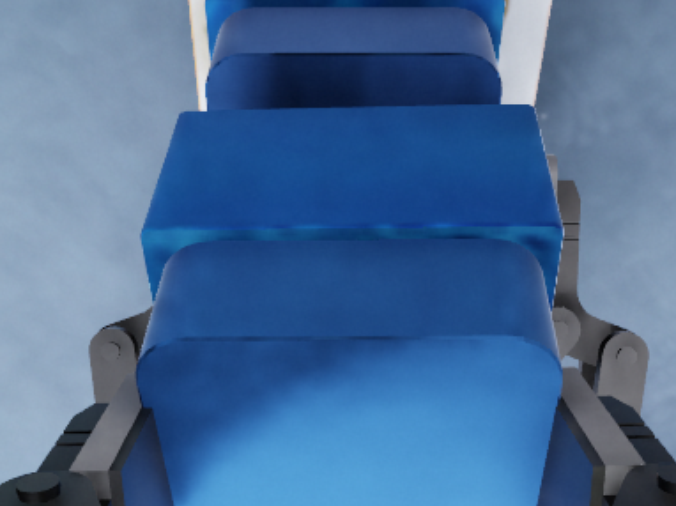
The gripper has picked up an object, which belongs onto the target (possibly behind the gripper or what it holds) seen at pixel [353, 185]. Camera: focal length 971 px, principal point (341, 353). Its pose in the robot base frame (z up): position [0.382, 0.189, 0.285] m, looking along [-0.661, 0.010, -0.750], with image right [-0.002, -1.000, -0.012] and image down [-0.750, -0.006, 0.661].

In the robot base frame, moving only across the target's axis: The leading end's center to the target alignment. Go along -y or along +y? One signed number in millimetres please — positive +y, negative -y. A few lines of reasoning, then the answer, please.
Move right ≈ -1.2 mm, along [0.01, -1.00, 0.00]
Move farther from the camera ≈ -3.1 mm, along [-1.00, -0.01, 0.00]
y: -1.2 × -1.0 + -3.1 × -0.01 = 1.2 mm
Answer: +1.2

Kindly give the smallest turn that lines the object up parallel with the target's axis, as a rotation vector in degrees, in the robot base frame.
[1, 0, 0]

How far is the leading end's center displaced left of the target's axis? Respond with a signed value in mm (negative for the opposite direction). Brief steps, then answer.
Leading end at (358, 254), target at (353, 185)
Gap along the axis ≈ 20.7 mm
Pushed straight on, it lands at (358, 198)
Its miss has a component of 5.6 px right
Scale that way ≈ 4.68 px/mm
Offset = 5.6 / 4.68 = 1.2 mm
Answer: -1.2

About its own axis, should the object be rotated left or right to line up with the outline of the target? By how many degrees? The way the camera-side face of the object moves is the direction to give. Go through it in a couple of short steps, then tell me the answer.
Across its leading end, its midline runs from (199, 256) to (520, 253)
Matched to the target, that would run from (198, 252) to (520, 256)
So it's rolled about 1° left
Answer: 1° right

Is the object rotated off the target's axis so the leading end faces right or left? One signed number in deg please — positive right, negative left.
+1

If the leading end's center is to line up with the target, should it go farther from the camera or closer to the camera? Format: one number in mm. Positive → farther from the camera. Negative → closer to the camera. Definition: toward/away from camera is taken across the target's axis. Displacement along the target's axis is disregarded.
-3.1

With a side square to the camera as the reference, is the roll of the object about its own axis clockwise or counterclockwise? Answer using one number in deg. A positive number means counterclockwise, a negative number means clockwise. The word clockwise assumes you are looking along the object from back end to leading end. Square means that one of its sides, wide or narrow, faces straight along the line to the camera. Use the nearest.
+3

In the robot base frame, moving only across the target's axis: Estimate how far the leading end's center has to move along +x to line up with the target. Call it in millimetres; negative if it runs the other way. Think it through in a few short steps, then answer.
Move right ≈ -1.2 mm, along [0.01, -1.00, 0.00]
Move farther from the camera ≈ -3.1 mm, along [-1.00, -0.01, 0.00]
x: -1.2 × 0.01 + -3.1 × -1.0 = 3.1 mm
Answer: +3.1

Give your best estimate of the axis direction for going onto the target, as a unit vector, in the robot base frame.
[0.00, 0.00, -1.00]
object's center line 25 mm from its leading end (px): (356, 337)
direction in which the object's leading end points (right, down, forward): [0.03, -0.67, 0.74]
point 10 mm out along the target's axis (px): (352, 211)
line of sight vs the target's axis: 32°
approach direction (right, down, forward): [0.01, -0.66, 0.75]
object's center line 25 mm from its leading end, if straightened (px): (359, 336)
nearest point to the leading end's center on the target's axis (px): (352, 241)
